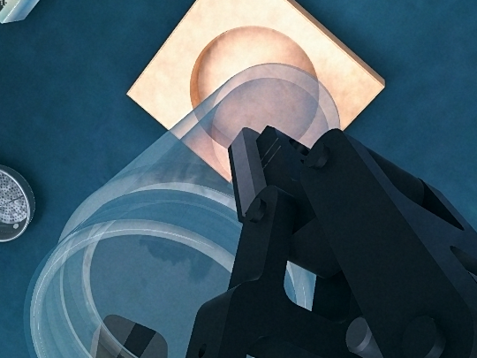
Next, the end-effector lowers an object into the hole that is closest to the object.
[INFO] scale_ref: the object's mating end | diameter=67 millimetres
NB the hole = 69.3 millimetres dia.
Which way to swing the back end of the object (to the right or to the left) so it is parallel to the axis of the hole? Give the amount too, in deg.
1 degree left

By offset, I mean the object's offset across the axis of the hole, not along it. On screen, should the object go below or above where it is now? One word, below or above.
above

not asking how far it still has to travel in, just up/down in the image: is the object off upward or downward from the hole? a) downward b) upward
a

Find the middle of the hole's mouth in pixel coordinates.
[253, 93]

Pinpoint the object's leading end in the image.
[274, 128]

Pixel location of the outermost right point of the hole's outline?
[319, 95]

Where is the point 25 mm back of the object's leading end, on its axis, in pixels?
[266, 141]

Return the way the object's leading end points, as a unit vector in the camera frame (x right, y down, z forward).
[0.20, -0.32, 0.93]

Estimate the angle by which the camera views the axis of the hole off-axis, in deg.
16

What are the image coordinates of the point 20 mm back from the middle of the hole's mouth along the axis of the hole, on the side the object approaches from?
[245, 101]

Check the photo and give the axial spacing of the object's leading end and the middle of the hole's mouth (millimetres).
15.0

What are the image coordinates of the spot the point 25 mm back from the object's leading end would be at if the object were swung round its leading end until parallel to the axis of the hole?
[265, 141]

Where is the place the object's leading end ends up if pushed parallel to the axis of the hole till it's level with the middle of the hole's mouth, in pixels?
[278, 120]
